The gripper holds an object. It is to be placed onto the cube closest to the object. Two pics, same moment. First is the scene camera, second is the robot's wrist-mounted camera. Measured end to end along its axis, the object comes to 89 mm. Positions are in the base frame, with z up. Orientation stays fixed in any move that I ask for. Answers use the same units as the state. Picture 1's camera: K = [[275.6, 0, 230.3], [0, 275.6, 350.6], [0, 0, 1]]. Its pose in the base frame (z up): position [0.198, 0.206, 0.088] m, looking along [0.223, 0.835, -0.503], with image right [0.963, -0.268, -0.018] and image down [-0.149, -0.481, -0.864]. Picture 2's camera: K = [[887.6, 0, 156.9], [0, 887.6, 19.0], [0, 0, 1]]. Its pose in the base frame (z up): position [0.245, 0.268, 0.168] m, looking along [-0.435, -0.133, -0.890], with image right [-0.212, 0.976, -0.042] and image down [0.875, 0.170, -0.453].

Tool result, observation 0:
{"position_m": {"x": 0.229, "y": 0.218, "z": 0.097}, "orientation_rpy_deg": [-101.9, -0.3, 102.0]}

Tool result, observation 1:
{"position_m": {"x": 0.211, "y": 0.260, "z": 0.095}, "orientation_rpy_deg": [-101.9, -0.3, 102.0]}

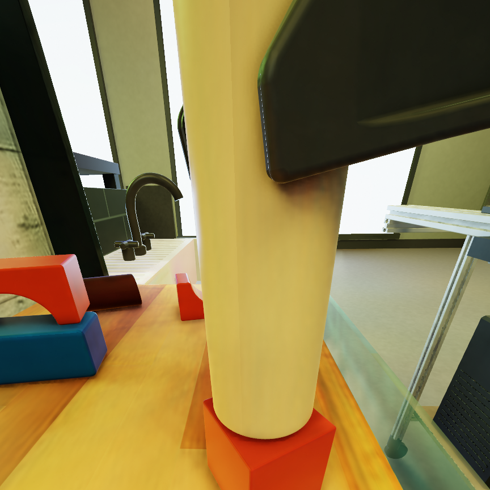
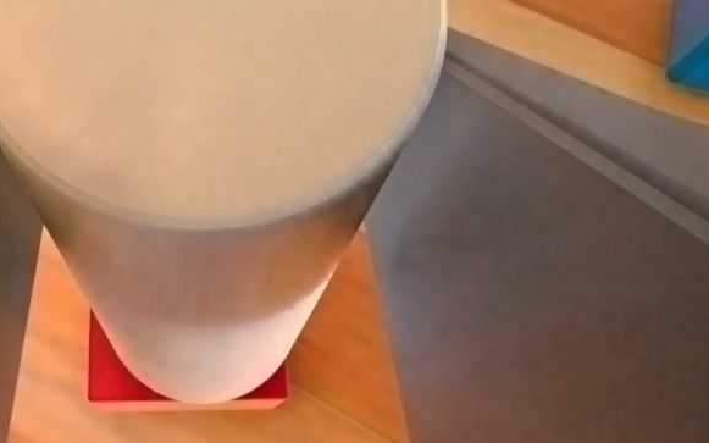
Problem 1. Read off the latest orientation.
[-101.9, -0.3, 102.0]
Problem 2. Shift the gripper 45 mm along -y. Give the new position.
{"x": 0.211, "y": 0.215, "z": 0.095}
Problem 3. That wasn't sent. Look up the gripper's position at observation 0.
{"x": 0.229, "y": 0.218, "z": 0.097}
